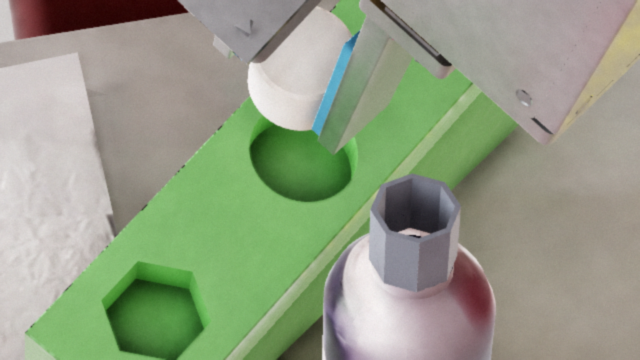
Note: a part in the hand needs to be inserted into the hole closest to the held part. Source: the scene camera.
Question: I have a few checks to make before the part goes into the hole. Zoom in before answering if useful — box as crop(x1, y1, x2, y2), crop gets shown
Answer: crop(110, 0, 400, 290)
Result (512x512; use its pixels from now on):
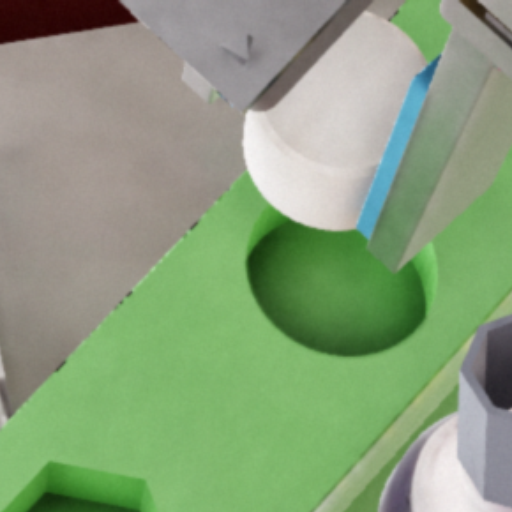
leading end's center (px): (332, 147)
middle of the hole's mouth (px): (342, 266)
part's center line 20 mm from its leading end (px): (342, 97)
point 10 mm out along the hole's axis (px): (349, 241)
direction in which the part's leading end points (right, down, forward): [-0.08, 0.32, 0.94]
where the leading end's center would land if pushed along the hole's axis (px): (309, 232)
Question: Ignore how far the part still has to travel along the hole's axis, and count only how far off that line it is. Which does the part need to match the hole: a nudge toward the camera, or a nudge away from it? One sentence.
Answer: It needs a nudge toward the camera.
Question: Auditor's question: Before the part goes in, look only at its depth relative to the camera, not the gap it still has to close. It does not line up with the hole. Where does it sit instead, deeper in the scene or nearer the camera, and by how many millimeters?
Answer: Deeper in the scene, 4.3 mm
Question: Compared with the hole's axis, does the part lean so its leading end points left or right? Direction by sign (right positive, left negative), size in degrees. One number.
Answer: +1
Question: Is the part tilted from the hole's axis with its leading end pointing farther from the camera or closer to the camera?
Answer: farther
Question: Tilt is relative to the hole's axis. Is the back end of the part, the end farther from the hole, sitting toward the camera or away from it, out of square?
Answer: Toward the camera
